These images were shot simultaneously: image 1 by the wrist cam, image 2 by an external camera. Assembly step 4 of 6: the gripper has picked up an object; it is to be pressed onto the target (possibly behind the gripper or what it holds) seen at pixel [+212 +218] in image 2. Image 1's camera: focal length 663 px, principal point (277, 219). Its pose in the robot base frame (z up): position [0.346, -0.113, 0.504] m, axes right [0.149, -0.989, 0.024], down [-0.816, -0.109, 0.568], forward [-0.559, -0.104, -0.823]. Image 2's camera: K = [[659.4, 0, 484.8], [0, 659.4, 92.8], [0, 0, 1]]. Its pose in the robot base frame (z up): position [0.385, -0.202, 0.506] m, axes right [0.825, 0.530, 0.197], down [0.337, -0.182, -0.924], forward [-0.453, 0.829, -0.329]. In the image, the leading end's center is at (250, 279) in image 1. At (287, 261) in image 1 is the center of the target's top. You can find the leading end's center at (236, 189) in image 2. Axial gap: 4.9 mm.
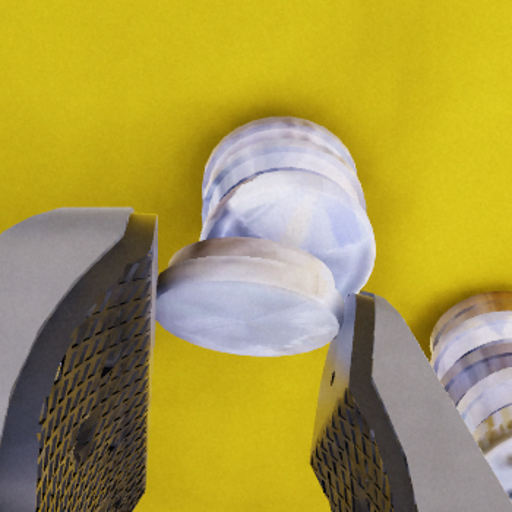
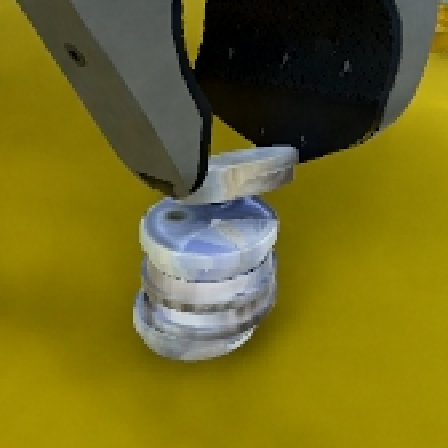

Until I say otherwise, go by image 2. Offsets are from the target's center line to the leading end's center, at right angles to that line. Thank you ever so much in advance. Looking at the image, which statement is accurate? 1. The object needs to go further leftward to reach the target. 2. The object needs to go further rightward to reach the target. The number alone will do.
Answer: 1
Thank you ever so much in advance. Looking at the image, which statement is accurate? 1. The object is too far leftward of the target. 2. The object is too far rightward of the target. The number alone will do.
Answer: 2
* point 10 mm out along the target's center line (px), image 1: (290, 308)
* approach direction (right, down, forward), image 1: [-0.02, -0.57, 0.82]
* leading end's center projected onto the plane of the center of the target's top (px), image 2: (235, 209)
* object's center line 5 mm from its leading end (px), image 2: (232, 165)
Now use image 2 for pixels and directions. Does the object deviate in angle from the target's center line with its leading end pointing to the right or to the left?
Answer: right
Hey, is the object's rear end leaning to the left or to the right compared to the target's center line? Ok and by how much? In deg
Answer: left, 13°
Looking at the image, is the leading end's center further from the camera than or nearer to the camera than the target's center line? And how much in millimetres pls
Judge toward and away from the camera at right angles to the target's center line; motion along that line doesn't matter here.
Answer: further, 3.3 mm
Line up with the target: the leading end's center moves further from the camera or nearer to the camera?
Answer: nearer
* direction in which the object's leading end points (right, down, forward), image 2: [0.13, 0.99, 0.08]
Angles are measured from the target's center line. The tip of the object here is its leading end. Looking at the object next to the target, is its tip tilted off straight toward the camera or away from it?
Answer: Its tip is tilted off toward the camera.
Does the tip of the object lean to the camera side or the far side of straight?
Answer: It leans to the camera side, by 21°.
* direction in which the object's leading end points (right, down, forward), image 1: [0.08, -0.85, 0.53]
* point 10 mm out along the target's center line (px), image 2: (215, 174)
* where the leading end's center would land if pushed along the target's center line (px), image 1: (251, 257)
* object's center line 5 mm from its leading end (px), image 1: (247, 312)
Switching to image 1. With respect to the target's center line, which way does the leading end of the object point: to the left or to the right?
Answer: right
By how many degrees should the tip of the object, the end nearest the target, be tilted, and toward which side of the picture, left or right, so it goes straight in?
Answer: 6° to the left
